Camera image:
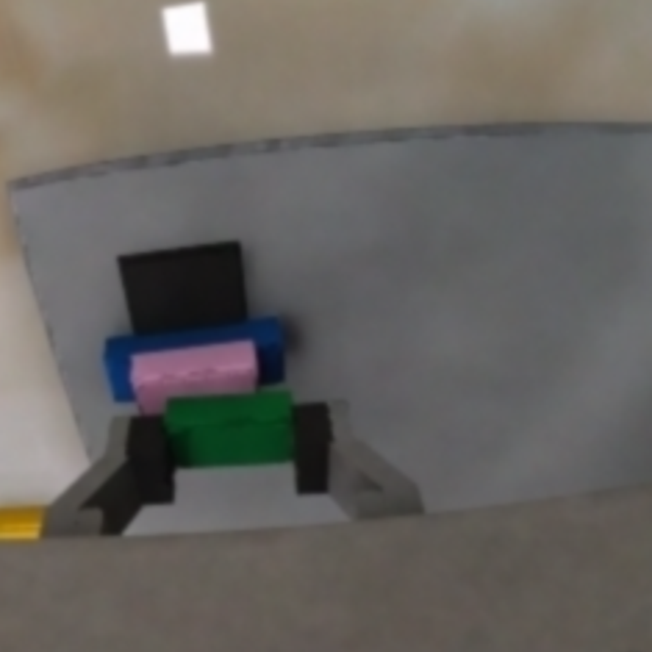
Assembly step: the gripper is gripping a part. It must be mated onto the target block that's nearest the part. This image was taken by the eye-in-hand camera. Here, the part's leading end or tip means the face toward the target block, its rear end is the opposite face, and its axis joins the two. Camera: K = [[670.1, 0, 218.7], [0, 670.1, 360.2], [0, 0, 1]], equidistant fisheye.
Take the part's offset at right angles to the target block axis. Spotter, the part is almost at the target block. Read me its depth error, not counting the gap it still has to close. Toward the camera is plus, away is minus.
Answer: -6.0 mm

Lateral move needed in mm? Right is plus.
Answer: -8.1 mm

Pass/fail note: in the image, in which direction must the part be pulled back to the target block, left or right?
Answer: Left

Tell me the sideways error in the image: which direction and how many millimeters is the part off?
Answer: Right, 8.1 mm

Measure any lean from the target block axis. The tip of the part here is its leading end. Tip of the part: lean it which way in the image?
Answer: Left
